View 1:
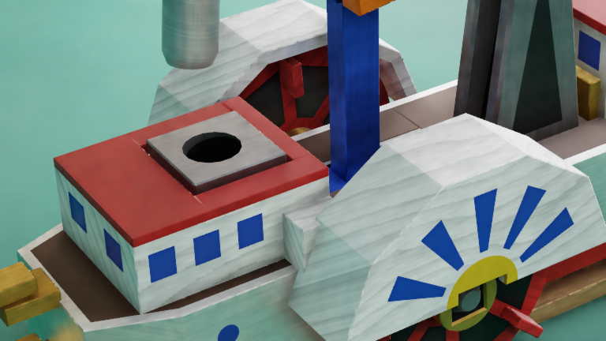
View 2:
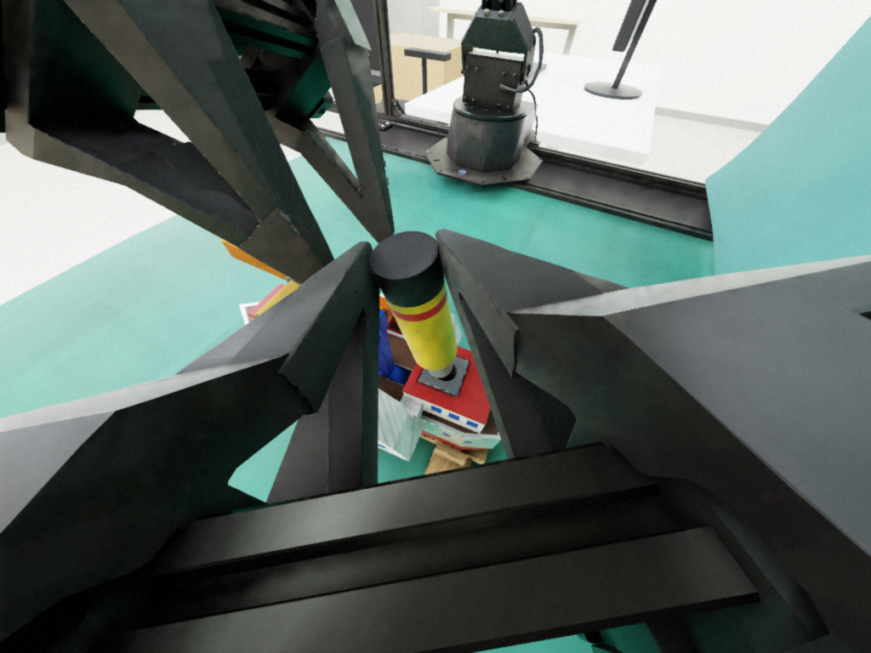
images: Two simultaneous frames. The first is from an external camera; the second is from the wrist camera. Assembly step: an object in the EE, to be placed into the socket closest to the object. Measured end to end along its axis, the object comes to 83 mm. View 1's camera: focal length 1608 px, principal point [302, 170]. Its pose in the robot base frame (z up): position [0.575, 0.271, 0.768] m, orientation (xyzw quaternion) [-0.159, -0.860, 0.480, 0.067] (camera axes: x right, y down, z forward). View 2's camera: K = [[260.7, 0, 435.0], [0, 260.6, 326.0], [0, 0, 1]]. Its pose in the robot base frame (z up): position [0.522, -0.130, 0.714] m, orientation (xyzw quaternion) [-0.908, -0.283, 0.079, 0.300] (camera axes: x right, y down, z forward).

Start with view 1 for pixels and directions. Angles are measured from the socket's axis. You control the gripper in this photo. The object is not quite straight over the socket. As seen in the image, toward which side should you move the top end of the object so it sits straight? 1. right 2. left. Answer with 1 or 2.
2

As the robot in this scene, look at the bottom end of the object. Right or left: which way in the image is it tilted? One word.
left

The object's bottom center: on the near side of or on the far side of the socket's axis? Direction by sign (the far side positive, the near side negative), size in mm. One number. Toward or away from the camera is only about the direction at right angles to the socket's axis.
8.5

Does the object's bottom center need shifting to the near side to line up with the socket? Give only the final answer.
Yes

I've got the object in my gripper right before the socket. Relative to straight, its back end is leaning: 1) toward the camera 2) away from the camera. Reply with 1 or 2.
2

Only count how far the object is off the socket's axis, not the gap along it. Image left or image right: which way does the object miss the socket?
Image left

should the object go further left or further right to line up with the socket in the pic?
further right

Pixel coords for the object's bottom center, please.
[189, 61]

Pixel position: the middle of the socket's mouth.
[212, 147]

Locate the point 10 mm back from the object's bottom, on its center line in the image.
[190, 23]

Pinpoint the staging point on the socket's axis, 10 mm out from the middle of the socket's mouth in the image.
[209, 112]

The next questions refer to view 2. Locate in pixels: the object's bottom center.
[441, 368]

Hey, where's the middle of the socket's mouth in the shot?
[445, 370]

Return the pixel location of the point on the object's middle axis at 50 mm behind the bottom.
[424, 316]

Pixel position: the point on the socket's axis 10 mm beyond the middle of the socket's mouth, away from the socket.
[446, 363]

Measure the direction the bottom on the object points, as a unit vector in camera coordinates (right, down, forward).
[0.16, 0.56, 0.82]

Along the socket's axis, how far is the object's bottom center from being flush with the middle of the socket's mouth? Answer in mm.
19.8 mm

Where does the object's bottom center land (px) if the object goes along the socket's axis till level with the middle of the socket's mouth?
[439, 382]

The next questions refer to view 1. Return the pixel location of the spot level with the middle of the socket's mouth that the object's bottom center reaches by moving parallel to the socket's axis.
[195, 131]

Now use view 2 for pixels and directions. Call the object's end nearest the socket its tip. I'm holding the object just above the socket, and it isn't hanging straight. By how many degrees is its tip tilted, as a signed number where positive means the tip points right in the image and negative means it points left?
10°

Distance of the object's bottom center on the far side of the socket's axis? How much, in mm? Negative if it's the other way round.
-8.9

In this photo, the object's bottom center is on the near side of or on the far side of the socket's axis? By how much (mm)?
Near side, 8.9 mm
